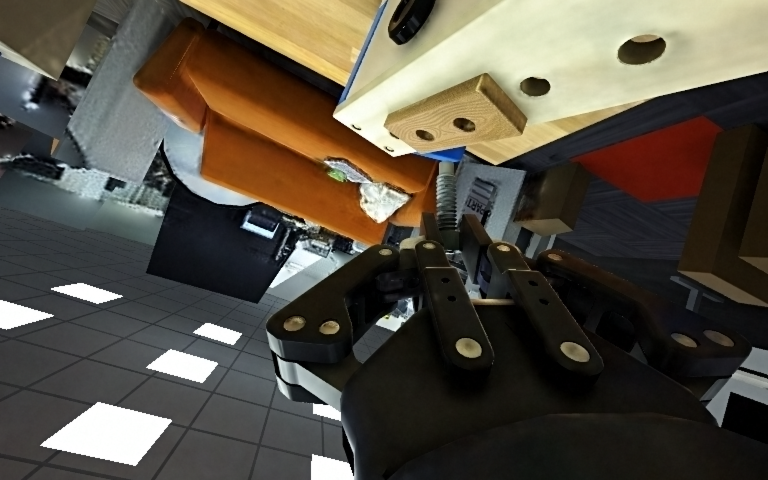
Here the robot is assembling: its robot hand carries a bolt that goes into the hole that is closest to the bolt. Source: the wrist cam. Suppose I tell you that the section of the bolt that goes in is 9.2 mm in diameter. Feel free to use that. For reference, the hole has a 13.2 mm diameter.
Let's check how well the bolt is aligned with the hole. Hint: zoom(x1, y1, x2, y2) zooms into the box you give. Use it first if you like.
zoom(390, 90, 530, 230)
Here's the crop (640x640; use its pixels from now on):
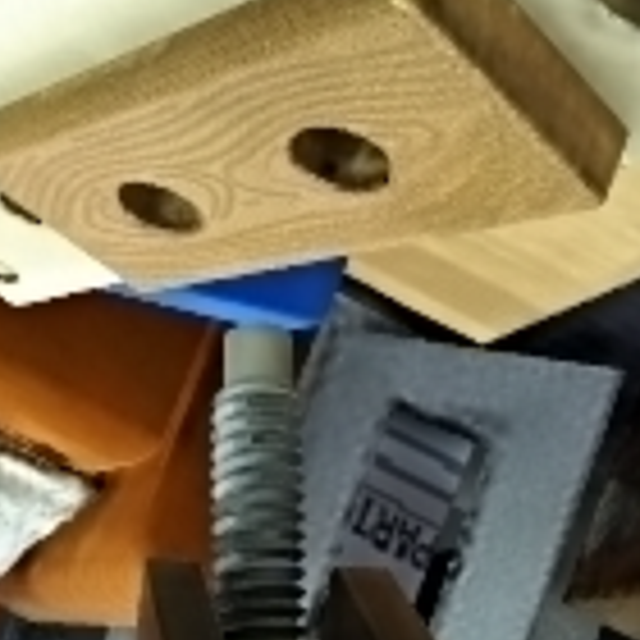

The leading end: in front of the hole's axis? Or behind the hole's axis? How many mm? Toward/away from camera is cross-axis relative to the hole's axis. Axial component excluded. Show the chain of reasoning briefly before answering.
Leading end at (257, 334), hole at (338, 160)
Gap along the axis ≈ 25.1 mm
Pushed straight in, it lands at (325, 159)
Its miss has a component of 3.0 px away from the viewer
Scale that way ≈ 4.23 px/mm
Offset = 3.0 / 4.23 = 0.7 mm
=> 0.7 mm behind

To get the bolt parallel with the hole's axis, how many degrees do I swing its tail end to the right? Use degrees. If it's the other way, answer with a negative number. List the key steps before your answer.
Leading end at (257, 334)
30 mm back along its center line: (258, 562)
If it were straight, that would be at (173, 550)
The difference has a component of 83.1 px to the right
At about 8.11 px/mm, that's 83.1 / 8.11 = 10.2 mm
Its tail end leans asin(10.2 / 30) = 20° that way, so its leading end points to the left
=> -20

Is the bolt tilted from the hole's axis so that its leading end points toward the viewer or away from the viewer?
Away

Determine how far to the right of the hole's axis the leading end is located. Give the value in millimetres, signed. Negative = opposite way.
-1.7
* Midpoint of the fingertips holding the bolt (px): (255, 639)
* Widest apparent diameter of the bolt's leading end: 68 px
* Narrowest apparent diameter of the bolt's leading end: 29 px
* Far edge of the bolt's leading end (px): (252, 348)
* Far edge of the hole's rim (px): (328, 185)
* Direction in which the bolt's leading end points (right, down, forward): [0.03, -0.98, 0.18]
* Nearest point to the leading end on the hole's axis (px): (270, 336)
